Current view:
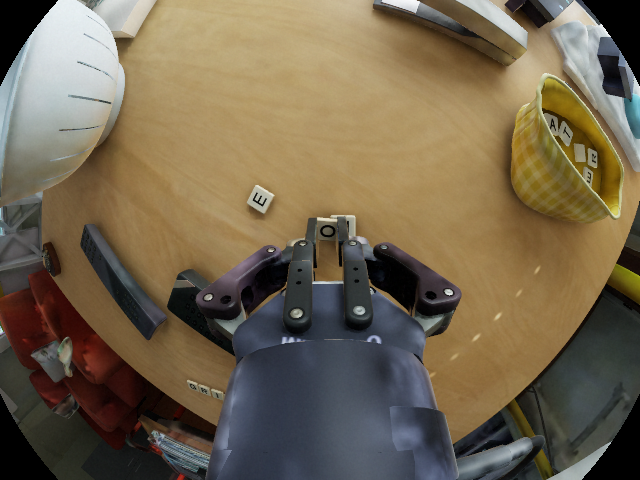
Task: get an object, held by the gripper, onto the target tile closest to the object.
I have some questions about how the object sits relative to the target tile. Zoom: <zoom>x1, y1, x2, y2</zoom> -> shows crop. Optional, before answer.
<zoom>270, 180, 380, 290</zoom>
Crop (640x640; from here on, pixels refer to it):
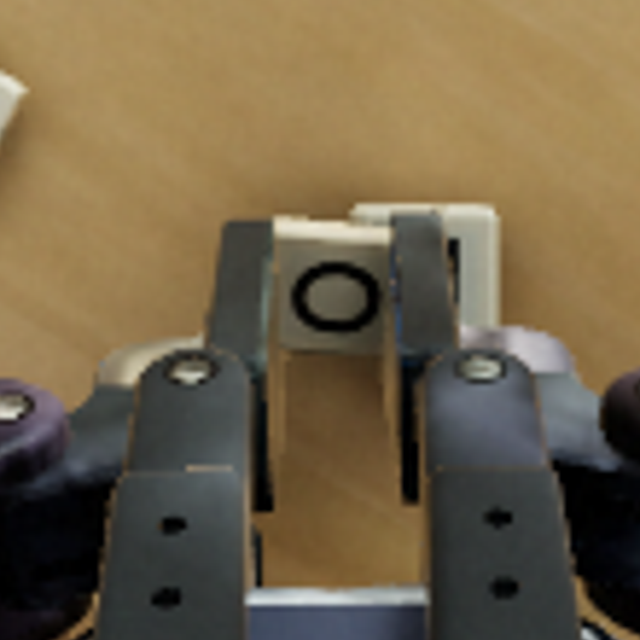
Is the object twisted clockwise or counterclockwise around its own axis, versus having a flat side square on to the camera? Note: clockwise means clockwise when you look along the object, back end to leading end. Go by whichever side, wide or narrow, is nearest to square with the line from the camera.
clockwise
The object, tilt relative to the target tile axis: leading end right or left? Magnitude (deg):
Hard to tell from this view: somewhere between 37° left and 8° right. A closer look or another angle would help.
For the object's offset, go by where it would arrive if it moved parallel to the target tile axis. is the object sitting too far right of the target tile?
no
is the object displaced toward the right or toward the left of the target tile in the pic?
toward the left
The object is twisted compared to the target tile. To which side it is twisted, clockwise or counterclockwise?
Clockwise
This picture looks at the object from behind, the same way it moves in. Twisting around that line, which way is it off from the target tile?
Clockwise.
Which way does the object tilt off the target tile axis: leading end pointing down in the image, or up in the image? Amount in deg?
Hard to tell from this view: somewhere between 26° up and 20° down. I'd look again from closer, or from another side.
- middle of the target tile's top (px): [428, 278]
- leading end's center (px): [335, 282]
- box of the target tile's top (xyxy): [358, 210, 498, 345]
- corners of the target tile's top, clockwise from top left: [358, 210], [498, 210], [497, 345], [360, 345]
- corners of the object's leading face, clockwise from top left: [272, 214], [414, 227], [396, 348], [260, 336]
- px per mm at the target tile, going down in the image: 7.2
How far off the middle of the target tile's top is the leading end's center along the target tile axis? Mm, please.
Can't tell exactly from nearly end-on: about 0 to 14 mm. A look from the side would help.
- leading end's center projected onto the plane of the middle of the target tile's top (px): [338, 276]
